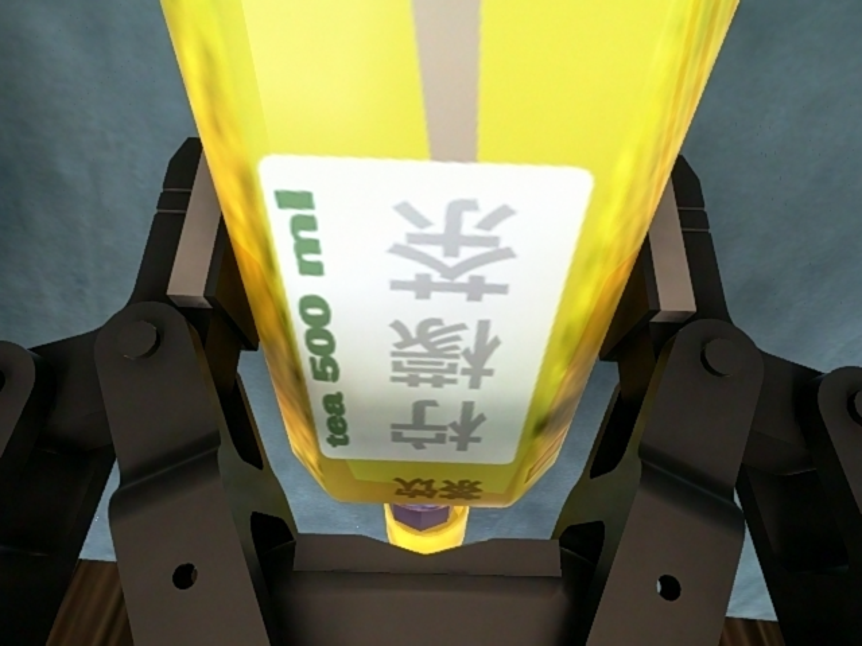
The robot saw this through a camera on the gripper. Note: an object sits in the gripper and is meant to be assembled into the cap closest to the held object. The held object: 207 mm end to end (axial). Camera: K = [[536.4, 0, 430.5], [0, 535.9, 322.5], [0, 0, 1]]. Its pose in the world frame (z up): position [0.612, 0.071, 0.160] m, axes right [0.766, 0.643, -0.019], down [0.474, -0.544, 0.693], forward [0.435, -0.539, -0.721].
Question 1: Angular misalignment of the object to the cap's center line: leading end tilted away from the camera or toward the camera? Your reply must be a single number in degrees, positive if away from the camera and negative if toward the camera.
2

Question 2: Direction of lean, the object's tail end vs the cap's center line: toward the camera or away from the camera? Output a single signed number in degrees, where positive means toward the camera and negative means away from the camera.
2

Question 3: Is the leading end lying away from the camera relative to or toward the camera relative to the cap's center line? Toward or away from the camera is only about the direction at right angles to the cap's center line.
toward

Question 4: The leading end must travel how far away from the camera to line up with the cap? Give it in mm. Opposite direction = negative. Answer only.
2.4

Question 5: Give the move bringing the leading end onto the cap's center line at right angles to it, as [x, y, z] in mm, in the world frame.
[1.4, 1.1, -2.4]

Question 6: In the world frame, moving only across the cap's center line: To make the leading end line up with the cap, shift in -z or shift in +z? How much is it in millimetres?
-z, 2.4 mm

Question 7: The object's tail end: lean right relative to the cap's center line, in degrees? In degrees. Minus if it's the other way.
1

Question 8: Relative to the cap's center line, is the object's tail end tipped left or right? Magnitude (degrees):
right, 1 degree

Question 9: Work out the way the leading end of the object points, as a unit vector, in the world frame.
[0.62, -0.79, -0.04]

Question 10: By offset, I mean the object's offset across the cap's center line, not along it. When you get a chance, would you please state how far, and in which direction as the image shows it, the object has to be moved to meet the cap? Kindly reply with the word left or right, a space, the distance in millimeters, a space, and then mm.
right 1.8 mm

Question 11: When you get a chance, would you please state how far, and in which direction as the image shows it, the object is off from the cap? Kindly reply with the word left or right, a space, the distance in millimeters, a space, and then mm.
left 1.8 mm
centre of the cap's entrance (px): (427, 495)
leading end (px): (421, 495)
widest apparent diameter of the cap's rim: 74 px
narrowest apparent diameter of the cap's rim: 68 px
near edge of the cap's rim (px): (426, 532)
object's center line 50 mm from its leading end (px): (425, 410)
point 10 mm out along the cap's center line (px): (427, 480)
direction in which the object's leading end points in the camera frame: [-0.03, 0.69, 0.72]
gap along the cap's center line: 4.5 mm
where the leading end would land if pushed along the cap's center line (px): (421, 502)
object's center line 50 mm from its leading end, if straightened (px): (423, 403)
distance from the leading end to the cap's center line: 3.0 mm
